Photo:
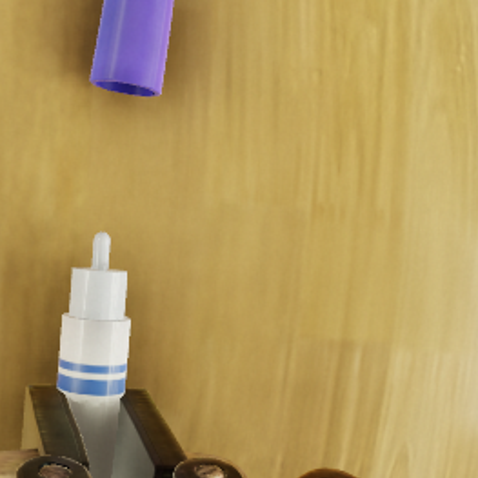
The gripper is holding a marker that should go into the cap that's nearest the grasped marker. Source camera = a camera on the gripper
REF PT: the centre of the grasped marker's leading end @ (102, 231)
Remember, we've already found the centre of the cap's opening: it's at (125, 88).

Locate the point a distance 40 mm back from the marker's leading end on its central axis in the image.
(87, 424)
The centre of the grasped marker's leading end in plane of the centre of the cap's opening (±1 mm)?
No
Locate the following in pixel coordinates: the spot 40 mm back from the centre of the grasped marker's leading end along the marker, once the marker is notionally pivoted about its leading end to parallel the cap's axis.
(63, 420)
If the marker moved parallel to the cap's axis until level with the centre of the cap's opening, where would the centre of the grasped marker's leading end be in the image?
(128, 86)
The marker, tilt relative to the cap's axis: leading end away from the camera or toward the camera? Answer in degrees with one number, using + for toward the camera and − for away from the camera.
0
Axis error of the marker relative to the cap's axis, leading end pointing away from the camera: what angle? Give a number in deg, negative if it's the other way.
0
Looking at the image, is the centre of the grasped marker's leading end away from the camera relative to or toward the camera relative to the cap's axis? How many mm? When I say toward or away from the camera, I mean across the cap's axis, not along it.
Can't tell exactly from this view: somewhere between 6 mm toward and 4 mm away. A closer look or another angle would help.
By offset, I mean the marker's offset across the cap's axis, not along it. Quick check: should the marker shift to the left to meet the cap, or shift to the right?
It should shift to the left.
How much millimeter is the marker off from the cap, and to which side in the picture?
1 mm to the right
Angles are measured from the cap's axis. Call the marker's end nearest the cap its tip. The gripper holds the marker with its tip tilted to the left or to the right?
The tip is tilted to the left.
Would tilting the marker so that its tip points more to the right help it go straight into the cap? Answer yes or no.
yes
